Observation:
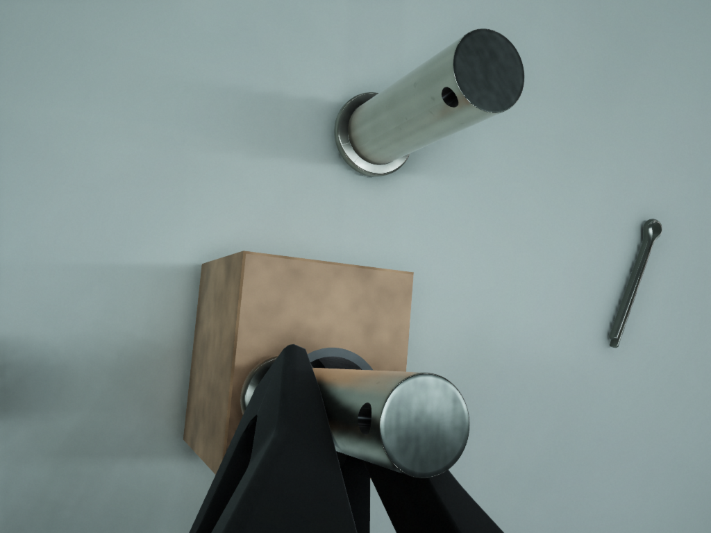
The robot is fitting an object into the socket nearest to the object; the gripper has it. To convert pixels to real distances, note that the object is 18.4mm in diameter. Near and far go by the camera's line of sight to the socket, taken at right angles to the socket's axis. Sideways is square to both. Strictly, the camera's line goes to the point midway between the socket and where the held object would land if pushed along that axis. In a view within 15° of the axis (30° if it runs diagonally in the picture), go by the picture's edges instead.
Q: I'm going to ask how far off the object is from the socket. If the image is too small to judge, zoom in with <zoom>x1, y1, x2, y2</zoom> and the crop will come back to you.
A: <zoom>30, 143, 420, 533</zoom>
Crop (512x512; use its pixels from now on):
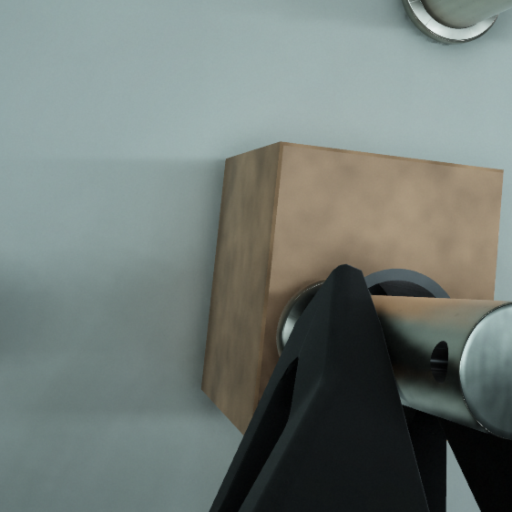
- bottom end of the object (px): (330, 335)
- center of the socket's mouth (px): (394, 343)
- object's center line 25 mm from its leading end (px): (384, 345)
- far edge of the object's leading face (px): (379, 353)
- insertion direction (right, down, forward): [-0.40, 0.06, 0.92]
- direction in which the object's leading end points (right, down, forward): [-0.40, 0.12, 0.91]
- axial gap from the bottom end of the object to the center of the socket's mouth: 1.5 mm
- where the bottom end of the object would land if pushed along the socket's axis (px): (327, 333)

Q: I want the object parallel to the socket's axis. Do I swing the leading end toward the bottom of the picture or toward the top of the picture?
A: up

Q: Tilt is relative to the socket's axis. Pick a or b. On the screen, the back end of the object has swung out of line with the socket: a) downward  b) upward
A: b

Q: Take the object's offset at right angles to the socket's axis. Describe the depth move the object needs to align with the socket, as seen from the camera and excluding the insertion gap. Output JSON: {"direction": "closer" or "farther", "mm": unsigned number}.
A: {"direction": "farther", "mm": 11.9}
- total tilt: 4°
